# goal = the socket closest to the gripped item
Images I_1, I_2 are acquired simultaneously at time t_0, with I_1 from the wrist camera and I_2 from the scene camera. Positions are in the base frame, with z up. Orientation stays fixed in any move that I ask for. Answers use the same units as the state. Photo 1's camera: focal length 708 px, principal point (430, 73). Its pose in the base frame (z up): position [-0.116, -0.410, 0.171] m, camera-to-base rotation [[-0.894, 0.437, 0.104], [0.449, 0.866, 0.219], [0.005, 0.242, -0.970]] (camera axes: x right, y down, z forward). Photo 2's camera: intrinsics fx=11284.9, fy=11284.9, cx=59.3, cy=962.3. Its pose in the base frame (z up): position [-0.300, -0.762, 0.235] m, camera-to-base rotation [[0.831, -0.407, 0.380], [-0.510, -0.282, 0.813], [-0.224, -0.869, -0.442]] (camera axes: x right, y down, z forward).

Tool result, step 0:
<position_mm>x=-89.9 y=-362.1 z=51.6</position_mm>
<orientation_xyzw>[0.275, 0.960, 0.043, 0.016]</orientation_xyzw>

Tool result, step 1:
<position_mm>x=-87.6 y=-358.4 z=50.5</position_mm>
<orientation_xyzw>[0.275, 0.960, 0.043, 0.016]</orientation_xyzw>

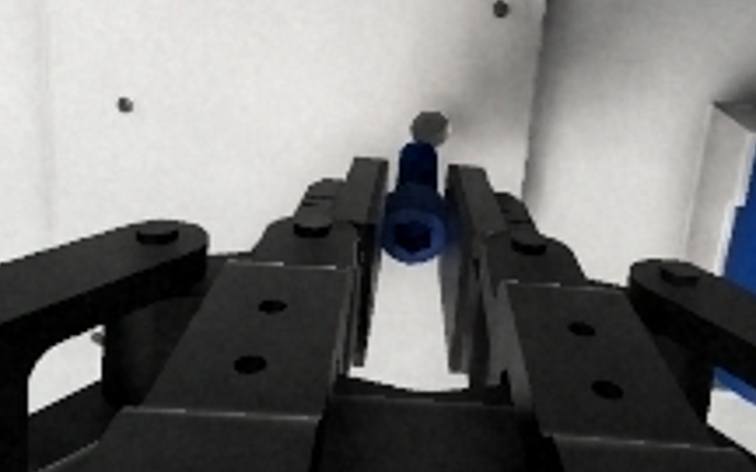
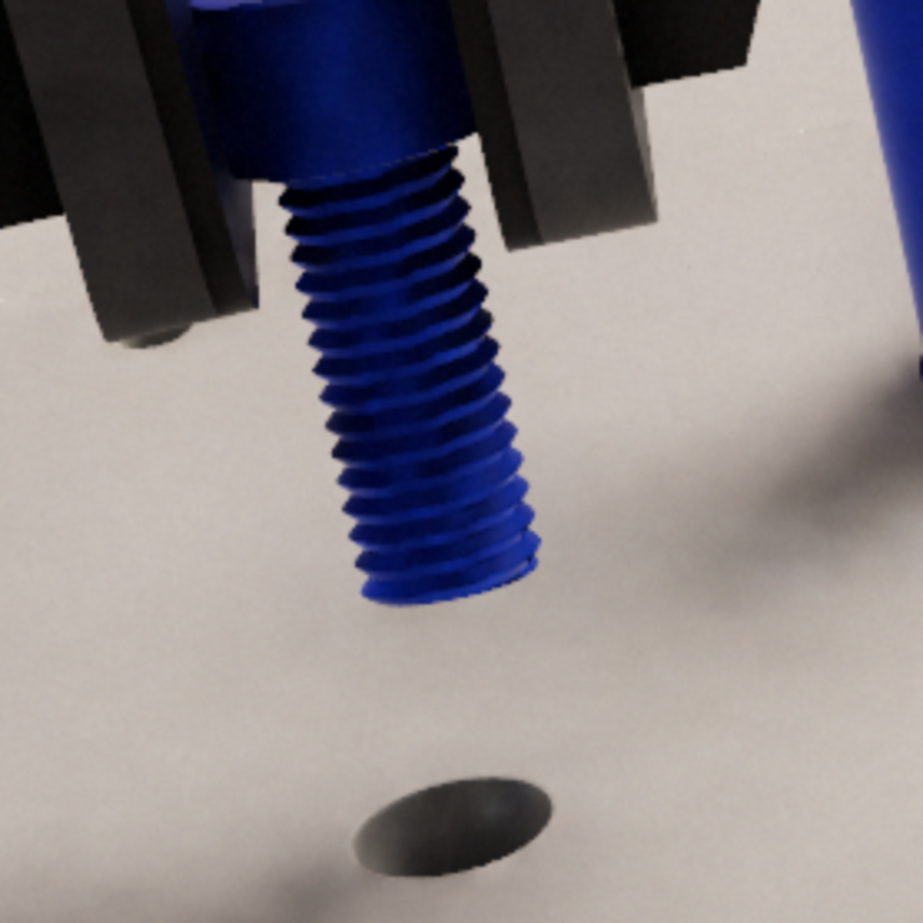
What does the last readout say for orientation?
[0.275, 0.960, 0.043, 0.016]

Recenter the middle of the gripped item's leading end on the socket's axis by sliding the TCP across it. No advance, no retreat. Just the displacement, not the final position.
x=-3.4 y=-1.0 z=0.0

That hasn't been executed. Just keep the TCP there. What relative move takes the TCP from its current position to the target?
x=0.0 y=0.0 z=0.0
